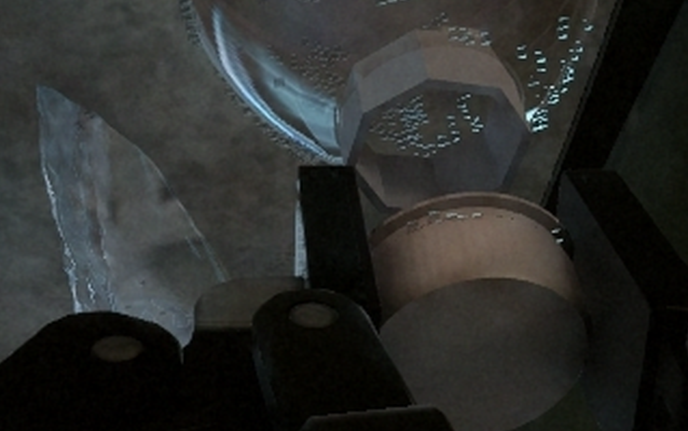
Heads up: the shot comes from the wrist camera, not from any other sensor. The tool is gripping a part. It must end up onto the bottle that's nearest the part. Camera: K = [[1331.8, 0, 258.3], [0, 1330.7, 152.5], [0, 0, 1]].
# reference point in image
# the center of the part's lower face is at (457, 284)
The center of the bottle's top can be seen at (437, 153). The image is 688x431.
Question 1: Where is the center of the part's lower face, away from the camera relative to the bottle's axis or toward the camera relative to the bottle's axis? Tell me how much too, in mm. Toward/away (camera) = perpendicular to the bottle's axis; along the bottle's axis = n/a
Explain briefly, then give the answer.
Leading end at (457, 284), bottle at (437, 153)
Gap along the axis ≈ 16.7 mm
Pushed straight on, it lands at (434, 196)
Its miss has a component of 41.2 px away from the camera
Scale that way ≈ 5.56 px/mm
Offset = 41.2 / 5.56 = 7.4 mm
Answer: 7.4 mm away
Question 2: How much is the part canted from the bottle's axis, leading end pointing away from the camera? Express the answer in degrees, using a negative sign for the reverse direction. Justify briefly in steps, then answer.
If it were straight, the part would be seen about 47° from end-on
It's seen about 44° from end-on
Its rear end leans 47 - 44 = 3° toward the camera, so its leading end points away from the camera
Answer: 3
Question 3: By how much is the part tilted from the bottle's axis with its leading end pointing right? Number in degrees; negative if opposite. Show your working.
Leading end at (457, 284)
10 mm back along its center line: (474, 340)
If it were straight, that would be at (472, 344)
The difference has a component of 2.7 px right
At about 8.44 px/mm, that's 2.7 / 8.44 = 0.3 mm
Its rear end leans asin(0.3 / 10) = 2° that way, so its leading end points left
Answer: -2
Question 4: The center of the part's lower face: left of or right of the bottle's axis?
Left
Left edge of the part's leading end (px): (340, 316)
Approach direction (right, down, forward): [-0.07, -0.64, 0.77]
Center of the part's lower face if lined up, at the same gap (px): (461, 240)
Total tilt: 4°
